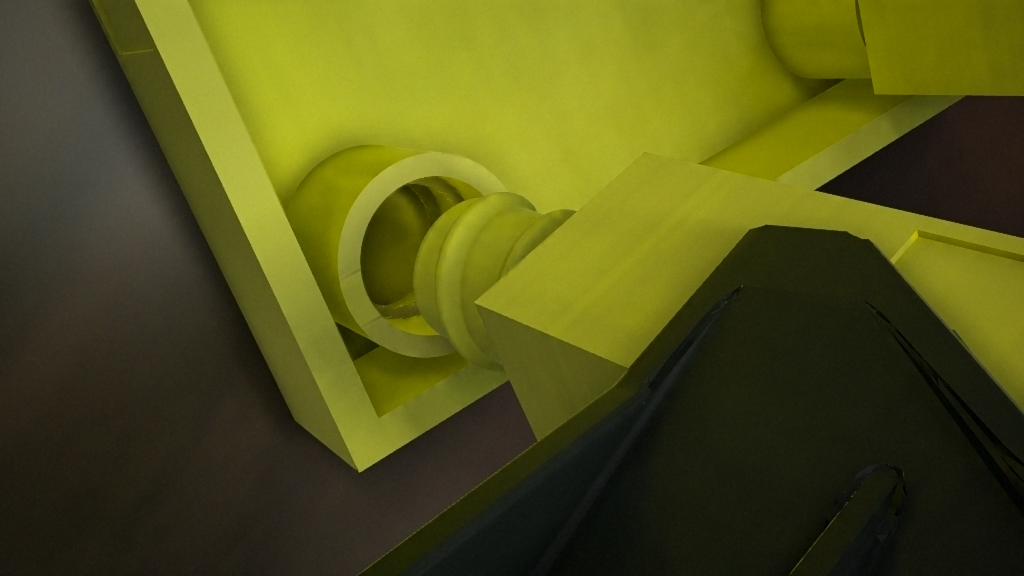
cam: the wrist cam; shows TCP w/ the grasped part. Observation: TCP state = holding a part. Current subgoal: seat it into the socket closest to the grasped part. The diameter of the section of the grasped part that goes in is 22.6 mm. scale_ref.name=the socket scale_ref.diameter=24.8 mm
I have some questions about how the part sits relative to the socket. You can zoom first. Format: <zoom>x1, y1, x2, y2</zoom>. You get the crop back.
<zoom>200, 0, 720, 520</zoom>
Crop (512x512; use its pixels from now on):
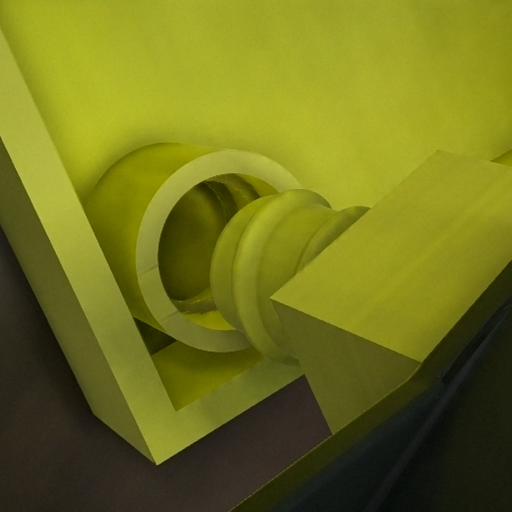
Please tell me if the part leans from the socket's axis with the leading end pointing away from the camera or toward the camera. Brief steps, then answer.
If it were straight, the part would be seen about 29° from end-on
It's seen about 43° from end-on
Its rear end leans 43 - 29 = 14° away from the camera, so its leading end points toward the camera
Answer: Toward
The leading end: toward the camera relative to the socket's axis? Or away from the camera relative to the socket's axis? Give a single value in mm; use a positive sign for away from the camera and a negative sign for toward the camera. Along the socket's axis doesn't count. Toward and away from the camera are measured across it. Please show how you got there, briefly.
Leading end at (266, 263), socket at (231, 252)
Gap along the axis ≈ 16.5 mm
Pushed straight in, it lands at (216, 248)
Its miss has a component of 16.0 px toward the camera
Scale that way ≈ 5.73 px/mm
Offset = 16.0 / 5.73 = 2.8 mm
Answer: -2.8
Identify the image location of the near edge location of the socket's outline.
(161, 230)
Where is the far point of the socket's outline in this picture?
(296, 272)
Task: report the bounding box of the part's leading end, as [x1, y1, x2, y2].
[206, 193, 320, 332]
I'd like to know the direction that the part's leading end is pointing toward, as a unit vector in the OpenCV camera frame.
[-0.66, -0.26, 0.71]
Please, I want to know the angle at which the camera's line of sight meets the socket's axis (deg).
27 degrees
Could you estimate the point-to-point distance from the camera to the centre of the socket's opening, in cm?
16.6 cm
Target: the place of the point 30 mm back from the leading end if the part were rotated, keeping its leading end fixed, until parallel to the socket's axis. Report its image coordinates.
(385, 300)
